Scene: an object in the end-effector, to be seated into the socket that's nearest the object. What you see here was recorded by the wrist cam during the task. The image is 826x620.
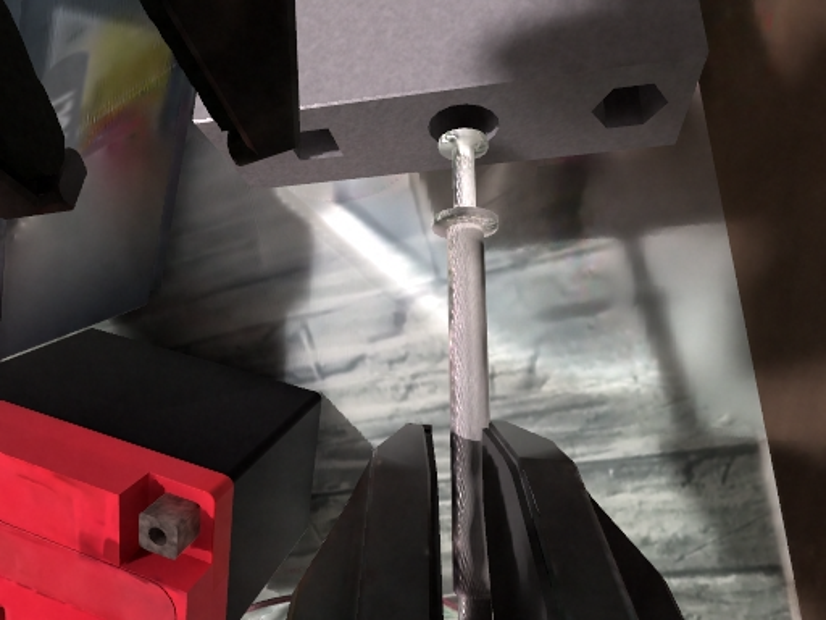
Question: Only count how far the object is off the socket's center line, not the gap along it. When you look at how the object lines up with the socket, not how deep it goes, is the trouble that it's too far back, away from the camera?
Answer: Yes
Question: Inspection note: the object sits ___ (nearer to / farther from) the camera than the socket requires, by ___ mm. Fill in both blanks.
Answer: Farther from, 3.3 mm
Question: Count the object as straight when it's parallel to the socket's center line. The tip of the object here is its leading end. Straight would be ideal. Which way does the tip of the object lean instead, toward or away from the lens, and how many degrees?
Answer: Toward the lens, 4°
